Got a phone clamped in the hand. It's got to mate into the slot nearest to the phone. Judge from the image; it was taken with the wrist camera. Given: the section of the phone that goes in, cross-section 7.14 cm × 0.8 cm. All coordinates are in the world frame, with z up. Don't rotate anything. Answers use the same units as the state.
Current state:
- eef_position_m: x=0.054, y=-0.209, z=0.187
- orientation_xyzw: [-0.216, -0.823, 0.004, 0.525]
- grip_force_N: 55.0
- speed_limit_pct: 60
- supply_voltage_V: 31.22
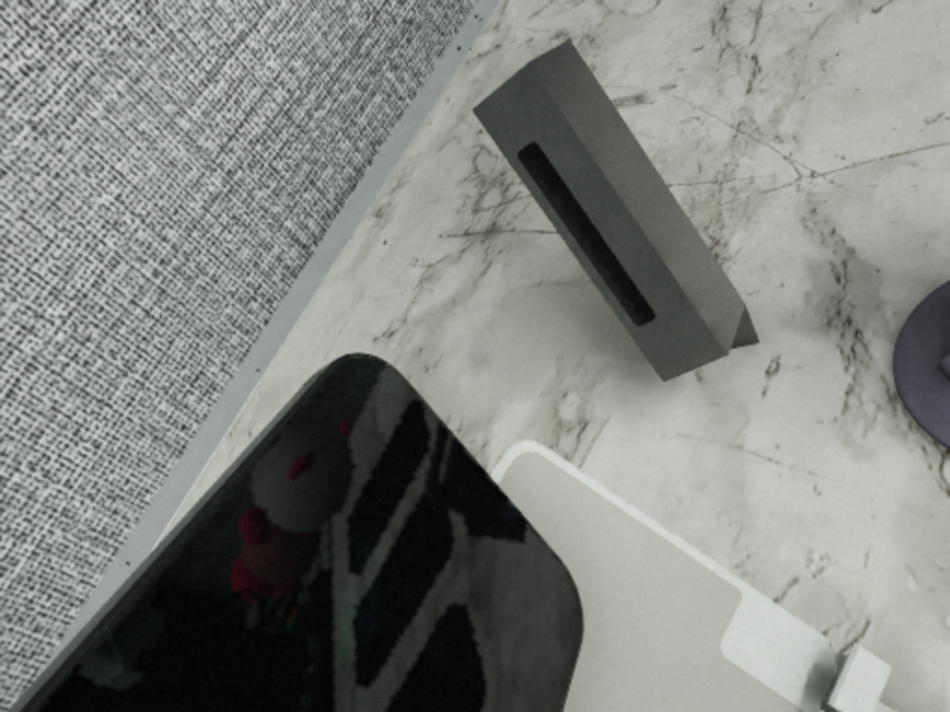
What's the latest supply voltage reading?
31.22 V
